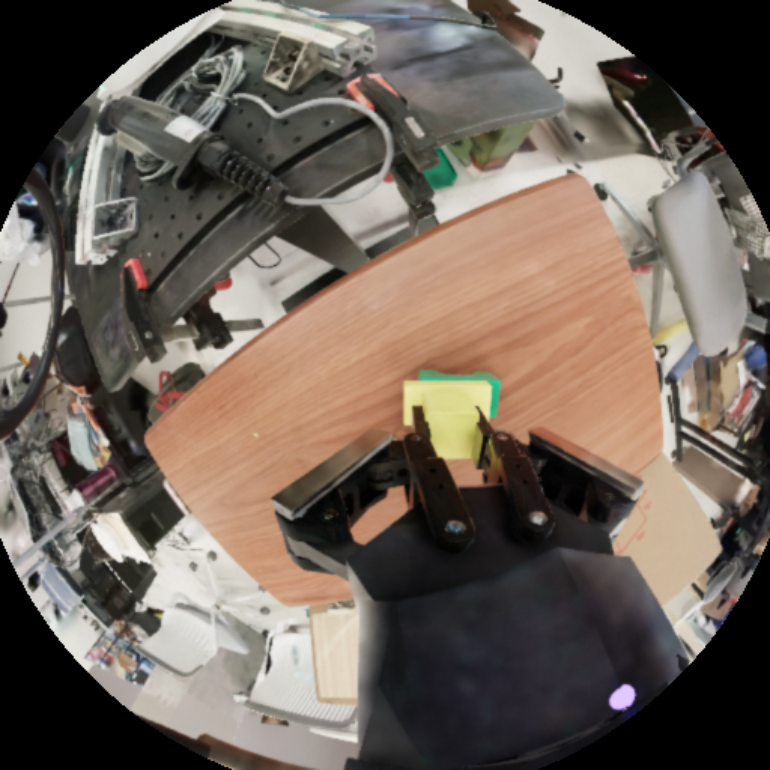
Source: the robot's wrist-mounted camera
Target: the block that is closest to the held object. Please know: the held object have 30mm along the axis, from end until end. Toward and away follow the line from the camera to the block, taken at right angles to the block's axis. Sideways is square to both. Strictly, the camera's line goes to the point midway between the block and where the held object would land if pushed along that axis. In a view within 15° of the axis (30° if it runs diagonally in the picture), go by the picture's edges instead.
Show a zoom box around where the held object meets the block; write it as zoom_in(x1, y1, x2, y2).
zoom_in(320, 300, 520, 500)
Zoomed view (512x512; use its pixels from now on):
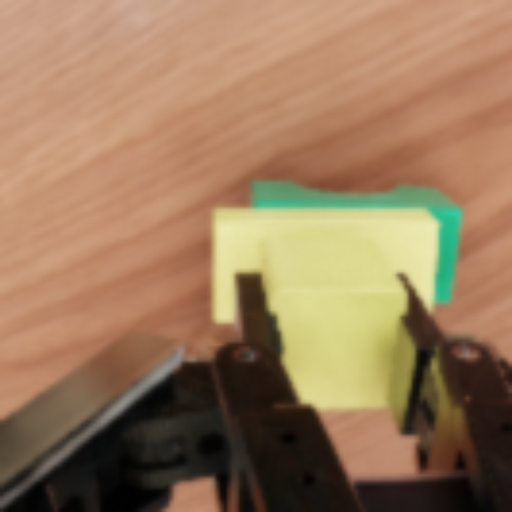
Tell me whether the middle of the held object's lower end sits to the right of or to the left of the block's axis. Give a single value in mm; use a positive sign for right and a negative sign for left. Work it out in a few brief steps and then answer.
Leading end at (313, 292), block at (327, 273)
Gap along the axis ≈ 14.5 mm
Pushed straight on, it lands at (307, 273)
Its miss has a component of 18.9 px left
Scale that way ≈ 3.78 px/mm
Offset = 18.9 / 3.78 = 5.0 mm
So: -5.0
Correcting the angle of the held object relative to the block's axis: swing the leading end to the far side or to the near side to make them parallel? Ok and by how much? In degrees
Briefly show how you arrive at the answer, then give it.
If it were straight, the held object would be seen about 22° from end-on
It's seen about 27° from end-on
Its tail end leans 27 - 22 = 5° to the far side, so its leading end points to the near side
So: 5° to the far side
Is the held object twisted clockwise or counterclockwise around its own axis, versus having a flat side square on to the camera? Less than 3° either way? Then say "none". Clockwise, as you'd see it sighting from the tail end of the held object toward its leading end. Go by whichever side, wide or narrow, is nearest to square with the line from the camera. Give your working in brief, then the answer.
Across its leading end, its midline runs from (254, 292) to (371, 292)
Square to the camera, that would run from (257, 310) to (369, 273)
So it's rolled about 20° clockwise
So: clockwise
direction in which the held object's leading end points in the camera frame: [0.05, -0.33, 0.94]
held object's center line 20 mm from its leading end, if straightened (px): (324, 324)
